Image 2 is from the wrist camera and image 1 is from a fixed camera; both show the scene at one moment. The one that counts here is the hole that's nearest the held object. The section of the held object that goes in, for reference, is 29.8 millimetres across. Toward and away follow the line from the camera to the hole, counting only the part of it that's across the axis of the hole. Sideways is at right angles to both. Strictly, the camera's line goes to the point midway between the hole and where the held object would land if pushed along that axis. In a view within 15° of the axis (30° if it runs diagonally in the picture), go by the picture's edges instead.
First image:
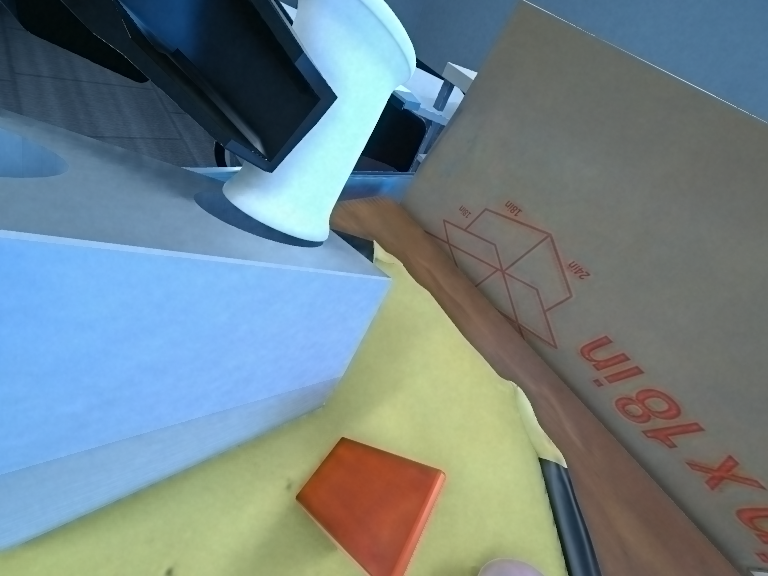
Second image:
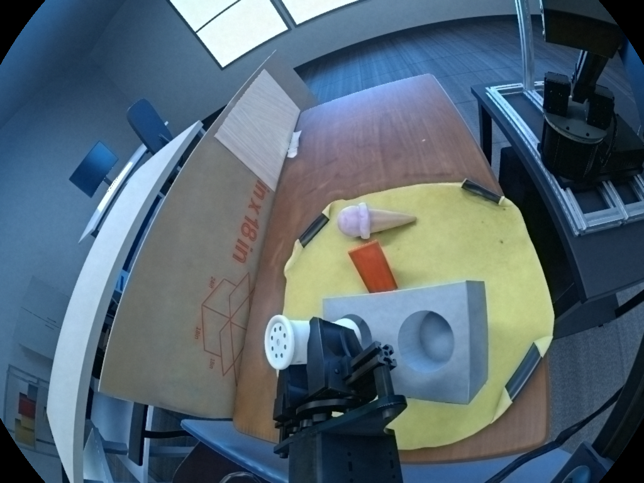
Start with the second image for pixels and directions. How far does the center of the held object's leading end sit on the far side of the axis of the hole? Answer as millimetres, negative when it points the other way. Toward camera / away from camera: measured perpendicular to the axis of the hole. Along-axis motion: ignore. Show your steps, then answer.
The second image: leading end at (345, 340), hole at (351, 339)
The first image: leading end at (280, 213), hole at (266, 219)
Let g be the gap along the axis, d the offset away from the second image's camera, and s the offset downward in the second image
s ≈ 0.1 mm
In the second image it looks 4.3 mm out along the axis: 0.69 g + 0.72 d = 4.3
In the first image it looks 2.9 mm out along the axis: 0.97 g + 0.15 d + 0.21 s = 2.9
Solving: g = 2.4 mm, d = 3.7 mm
Final answer: 3.7
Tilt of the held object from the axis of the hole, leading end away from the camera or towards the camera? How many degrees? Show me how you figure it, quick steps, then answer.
If it were straight, the held object would be seen about 45° from end-on
It's seen about 48° from end-on
Its back end leans 48 - 45 = 3° away from the camera, so its leading end points towards the camera
Final answer: 3 degrees towards
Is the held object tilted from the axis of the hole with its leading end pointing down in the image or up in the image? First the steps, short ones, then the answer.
Leading end at (345, 340)
30 mm back along its center line: (306, 342)
If it were straight, that would be at (307, 346)
The difference has a component of 4.6 px up in the image
At about 1.71 px/mm, that's 4.6 / 1.71 = 2.7 mm
Its back end leans asin(2.7 / 30) = 5° that way, so its leading end points down in the image
Final answer: down
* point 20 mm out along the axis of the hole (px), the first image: (289, 147)
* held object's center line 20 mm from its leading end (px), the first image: (308, 147)
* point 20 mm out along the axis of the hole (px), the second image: (328, 343)
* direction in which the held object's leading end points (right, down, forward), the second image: [0.79, 0.21, 0.57]
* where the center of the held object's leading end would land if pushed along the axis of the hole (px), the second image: (347, 340)
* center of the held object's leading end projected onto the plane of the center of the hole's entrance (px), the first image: (277, 221)
